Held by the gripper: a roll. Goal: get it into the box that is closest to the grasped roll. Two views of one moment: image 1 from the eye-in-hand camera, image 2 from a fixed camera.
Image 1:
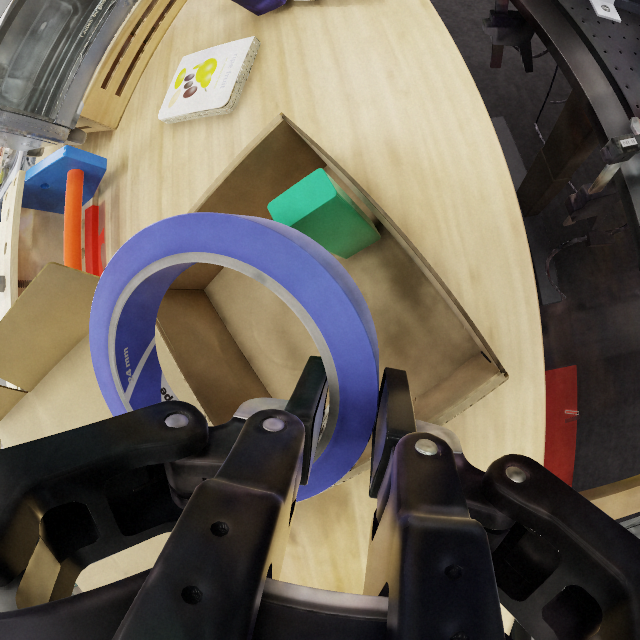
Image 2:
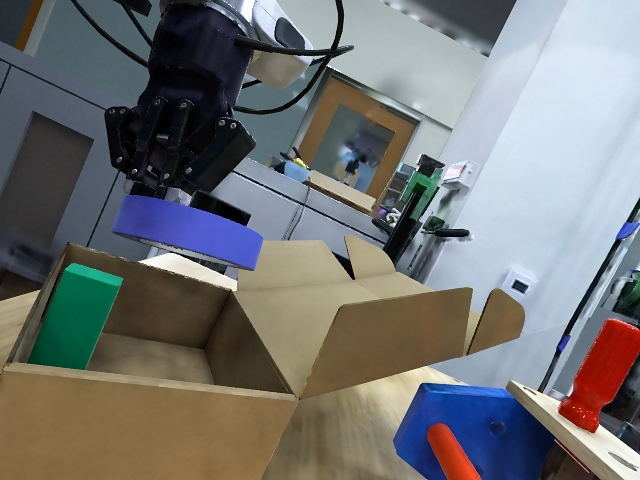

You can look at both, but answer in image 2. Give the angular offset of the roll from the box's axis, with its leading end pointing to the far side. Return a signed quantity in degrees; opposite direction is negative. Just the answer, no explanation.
-17

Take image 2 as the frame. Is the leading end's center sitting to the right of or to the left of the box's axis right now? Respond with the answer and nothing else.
left

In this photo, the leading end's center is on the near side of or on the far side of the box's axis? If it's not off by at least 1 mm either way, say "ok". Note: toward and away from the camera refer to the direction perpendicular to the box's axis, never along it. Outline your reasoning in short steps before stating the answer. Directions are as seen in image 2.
Image 2: leading end at (187, 253), box at (166, 311)
Image 1: leading end at (237, 357), box at (271, 318)
Let g be the gap along the axis, d the offset away from image 2's camera, and s the offset to the right in image 2
s ≈ -2.7 mm
In image 2 it looks 43.4 mm out along the axis: 0.92 g + 0.39 d = 43.4
In image 1 it looks 13.3 mm across the axis (down is positive): 0.94 d + 0.33 s = 13.3
Solving: g = 40.8 mm, d = 15.1 mm
Answer: far side

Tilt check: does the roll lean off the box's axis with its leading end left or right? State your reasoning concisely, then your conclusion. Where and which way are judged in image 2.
Leading end at (187, 253)
20 mm back along its center line: (195, 227)
If it were straight, that would be at (197, 228)
The difference has a component of 2.7 px left
At about 1.41 px/mm, that's 2.7 / 1.41 = 1.9 mm
Its tail end leans asin(1.9 / 20) = 5° that way, so its leading end points right
Answer: right
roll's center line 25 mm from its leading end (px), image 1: (206, 388)
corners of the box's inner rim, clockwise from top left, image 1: (284, 116), (503, 369), (270, 507), (137, 288)
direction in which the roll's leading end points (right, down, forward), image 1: [0.16, -0.27, 0.95]
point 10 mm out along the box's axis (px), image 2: (171, 298)
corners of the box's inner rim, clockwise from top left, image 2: (66, 246), (231, 290), (295, 394), (8, 361)
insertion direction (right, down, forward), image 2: [-0.42, 0.91, 0.08]
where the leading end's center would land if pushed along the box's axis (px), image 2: (166, 302)
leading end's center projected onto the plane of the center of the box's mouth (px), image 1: (287, 345)

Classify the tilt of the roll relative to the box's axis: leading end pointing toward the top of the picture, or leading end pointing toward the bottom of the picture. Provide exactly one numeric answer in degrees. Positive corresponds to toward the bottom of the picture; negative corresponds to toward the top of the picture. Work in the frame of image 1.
-15

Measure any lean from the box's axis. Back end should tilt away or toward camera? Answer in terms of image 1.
away
